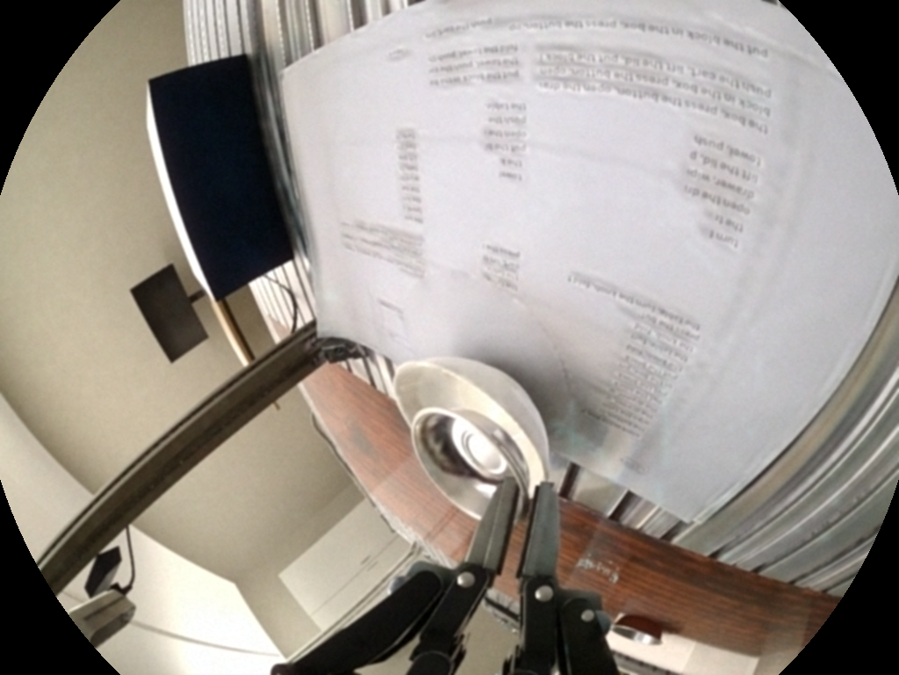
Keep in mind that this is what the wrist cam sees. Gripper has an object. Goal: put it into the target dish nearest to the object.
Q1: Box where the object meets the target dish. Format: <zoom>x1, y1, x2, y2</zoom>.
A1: <zoom>300, 185, 790, 675</zoom>
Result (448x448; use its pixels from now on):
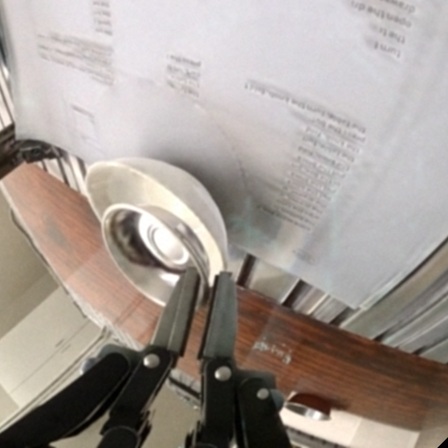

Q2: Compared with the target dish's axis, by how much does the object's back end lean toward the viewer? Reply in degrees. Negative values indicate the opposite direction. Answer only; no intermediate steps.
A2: 7.4

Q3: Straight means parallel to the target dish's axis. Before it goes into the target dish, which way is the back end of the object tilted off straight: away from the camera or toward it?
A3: The back end is tilted 7.4° toward the camera.

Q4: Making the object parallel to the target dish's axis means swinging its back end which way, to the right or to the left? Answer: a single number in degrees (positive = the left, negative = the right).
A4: -6.4

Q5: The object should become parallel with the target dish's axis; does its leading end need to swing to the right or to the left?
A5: Left

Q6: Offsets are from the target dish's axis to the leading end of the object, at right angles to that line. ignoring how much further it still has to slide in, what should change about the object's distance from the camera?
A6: make it farther
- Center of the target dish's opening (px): (147, 232)
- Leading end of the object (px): (169, 244)
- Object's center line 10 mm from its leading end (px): (156, 256)
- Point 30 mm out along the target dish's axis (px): (112, 269)
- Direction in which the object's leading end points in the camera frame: [0.68, -0.37, 0.64]
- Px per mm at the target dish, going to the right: 1.7
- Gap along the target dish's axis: 8 mm
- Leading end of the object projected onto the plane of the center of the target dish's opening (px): (178, 234)
